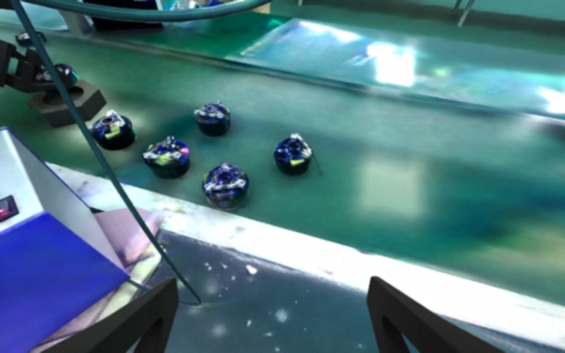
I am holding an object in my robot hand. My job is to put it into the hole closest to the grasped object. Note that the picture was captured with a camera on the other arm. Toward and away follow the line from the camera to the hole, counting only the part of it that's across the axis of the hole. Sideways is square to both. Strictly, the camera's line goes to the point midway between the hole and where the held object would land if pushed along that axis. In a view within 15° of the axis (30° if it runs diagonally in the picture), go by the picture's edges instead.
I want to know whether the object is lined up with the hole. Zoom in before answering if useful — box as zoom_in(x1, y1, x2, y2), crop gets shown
zoom_in(10, 60, 110, 160)
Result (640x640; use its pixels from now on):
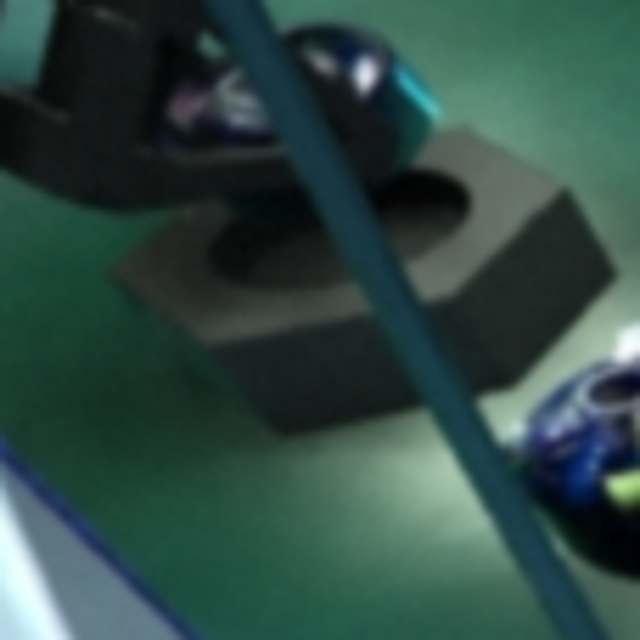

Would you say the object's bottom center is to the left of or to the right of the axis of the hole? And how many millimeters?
8.5 mm right

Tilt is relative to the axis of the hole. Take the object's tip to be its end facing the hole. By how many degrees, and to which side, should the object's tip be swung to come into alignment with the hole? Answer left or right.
11 degrees, left

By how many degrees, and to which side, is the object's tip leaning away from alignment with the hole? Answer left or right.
11 degrees, right

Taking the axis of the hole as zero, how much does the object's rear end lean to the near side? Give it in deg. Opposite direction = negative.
4

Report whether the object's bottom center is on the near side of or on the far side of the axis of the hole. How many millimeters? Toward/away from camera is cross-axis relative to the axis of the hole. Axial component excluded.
Unclear from this view: probably between 4.0 mm to the far side and 18.0 mm to the far side. I'd look again from closer, or from another side.

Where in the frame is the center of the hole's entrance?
(343, 226)

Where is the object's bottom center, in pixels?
(326, 147)

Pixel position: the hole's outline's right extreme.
(466, 186)

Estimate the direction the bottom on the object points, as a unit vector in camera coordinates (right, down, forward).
[0.05, 0.50, 0.87]

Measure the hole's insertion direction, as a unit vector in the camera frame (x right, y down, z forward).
[-0.04, 0.64, 0.76]

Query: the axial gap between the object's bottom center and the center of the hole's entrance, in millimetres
16.2

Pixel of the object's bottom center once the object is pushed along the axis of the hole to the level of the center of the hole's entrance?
(360, 196)
